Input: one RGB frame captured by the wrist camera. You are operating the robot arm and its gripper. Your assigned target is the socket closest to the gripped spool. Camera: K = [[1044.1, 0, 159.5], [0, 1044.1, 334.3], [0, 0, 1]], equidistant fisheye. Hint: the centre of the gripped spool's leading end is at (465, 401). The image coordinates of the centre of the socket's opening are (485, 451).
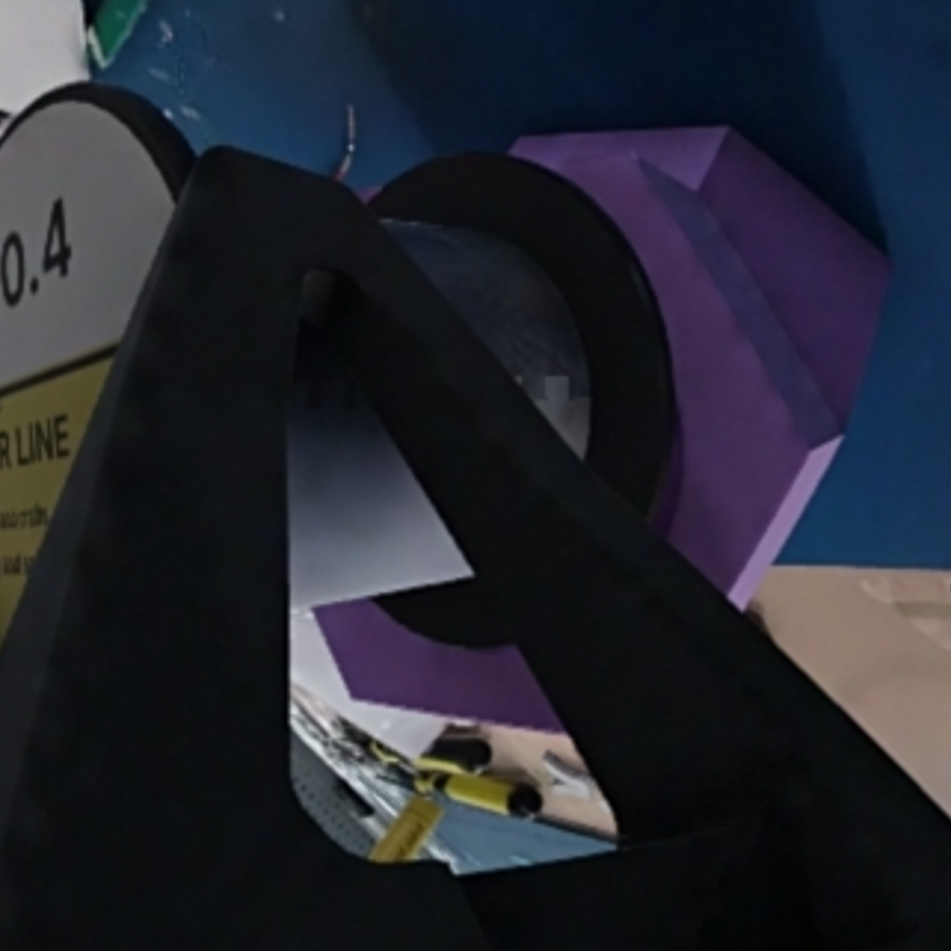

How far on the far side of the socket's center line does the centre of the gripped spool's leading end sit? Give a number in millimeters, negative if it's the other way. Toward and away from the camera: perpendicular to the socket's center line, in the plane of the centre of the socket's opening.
-16
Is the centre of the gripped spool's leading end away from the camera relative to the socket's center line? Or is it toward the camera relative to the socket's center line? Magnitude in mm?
Toward, 16 mm
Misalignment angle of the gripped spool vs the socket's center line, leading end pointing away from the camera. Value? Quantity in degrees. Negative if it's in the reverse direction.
-15
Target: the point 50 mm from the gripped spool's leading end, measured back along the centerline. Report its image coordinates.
(152, 412)
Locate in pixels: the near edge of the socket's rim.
(683, 433)
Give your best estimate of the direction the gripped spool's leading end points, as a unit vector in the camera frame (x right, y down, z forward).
[0.86, 0.02, 0.52]
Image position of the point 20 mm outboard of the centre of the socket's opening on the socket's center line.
(431, 459)
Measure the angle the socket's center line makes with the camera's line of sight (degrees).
26 degrees
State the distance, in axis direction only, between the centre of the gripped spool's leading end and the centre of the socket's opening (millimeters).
38 mm
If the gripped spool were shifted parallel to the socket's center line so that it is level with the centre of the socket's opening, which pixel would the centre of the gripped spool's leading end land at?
(567, 397)
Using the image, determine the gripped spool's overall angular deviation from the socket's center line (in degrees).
15 degrees
